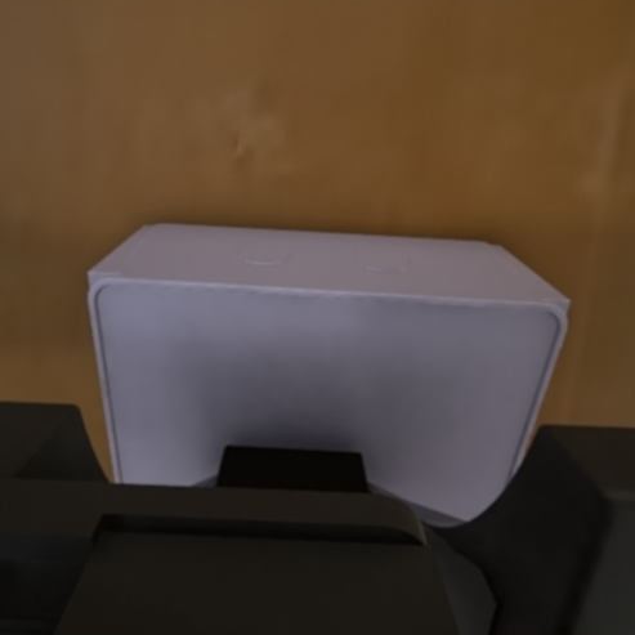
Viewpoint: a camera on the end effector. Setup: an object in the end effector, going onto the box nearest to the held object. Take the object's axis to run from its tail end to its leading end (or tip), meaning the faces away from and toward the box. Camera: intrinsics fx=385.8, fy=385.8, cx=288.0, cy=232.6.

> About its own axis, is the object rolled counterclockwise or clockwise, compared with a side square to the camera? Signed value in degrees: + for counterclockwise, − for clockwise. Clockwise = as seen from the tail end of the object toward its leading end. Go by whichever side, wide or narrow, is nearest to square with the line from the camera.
-1
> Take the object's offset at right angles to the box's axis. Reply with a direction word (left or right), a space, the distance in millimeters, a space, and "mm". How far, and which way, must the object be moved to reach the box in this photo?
right 7 mm
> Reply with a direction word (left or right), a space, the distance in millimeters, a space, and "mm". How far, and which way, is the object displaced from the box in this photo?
left 7 mm
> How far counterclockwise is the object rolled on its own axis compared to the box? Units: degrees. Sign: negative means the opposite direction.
1
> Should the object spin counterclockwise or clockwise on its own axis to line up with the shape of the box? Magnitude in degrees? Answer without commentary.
clockwise, 1°
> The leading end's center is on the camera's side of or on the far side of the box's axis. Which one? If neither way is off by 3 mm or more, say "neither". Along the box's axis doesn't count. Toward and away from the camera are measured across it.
far side
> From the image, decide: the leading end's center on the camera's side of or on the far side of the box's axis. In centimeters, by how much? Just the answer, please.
far side, 0.6 cm
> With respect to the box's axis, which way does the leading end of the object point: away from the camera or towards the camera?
away
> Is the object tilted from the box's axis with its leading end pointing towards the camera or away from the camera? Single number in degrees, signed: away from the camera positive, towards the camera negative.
7
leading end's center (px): x=291, y=475
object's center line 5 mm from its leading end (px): x=291, y=487
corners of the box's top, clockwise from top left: x=92, y=281, x=564, y=309, x=472, y=584, x=132, y=559
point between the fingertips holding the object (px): x=288, y=488
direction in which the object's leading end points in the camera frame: [0.03, -0.22, 0.97]
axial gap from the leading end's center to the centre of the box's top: 0.3 cm
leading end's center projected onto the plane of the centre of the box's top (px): x=292, y=467
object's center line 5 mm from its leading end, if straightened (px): x=291, y=488
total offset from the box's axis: 0.9 cm
